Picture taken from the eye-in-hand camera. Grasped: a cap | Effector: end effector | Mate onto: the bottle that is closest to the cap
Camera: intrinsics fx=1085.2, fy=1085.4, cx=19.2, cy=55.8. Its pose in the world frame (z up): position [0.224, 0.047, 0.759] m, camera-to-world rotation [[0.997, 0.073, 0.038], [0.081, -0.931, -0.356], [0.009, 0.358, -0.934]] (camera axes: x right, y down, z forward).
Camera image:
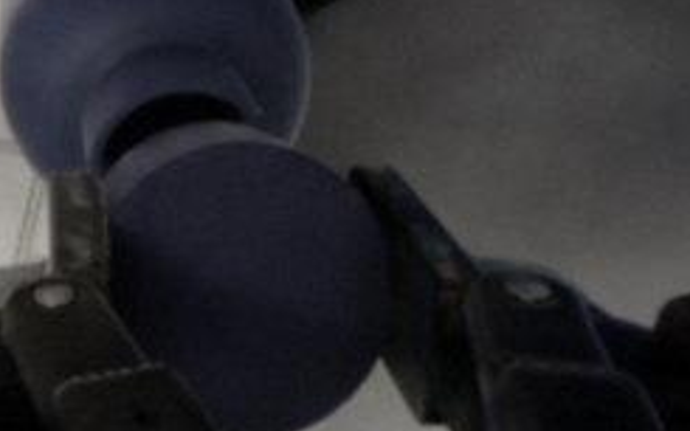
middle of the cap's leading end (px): [209, 249]
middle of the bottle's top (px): [182, 169]
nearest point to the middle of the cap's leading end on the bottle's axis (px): [213, 264]
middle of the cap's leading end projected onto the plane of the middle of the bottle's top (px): [179, 156]
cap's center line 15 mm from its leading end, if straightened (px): [227, 302]
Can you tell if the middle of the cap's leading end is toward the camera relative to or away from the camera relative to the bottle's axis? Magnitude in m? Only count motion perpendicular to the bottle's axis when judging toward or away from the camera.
0.0028 m toward
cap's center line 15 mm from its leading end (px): [227, 272]
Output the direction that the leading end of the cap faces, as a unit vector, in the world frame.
[0.04, -0.31, -0.95]
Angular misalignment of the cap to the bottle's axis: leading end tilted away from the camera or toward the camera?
away
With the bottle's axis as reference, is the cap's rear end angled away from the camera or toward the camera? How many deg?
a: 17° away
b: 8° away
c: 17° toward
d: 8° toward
c
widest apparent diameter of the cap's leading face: 260 px
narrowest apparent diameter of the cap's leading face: 255 px
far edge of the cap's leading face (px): [253, 370]
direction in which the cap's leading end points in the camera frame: [0.00, -0.05, 1.00]
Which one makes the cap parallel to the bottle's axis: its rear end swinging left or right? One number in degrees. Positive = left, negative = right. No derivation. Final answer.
5
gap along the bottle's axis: 0.0342 m
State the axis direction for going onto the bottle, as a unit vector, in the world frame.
[0.00, 0.00, -1.00]
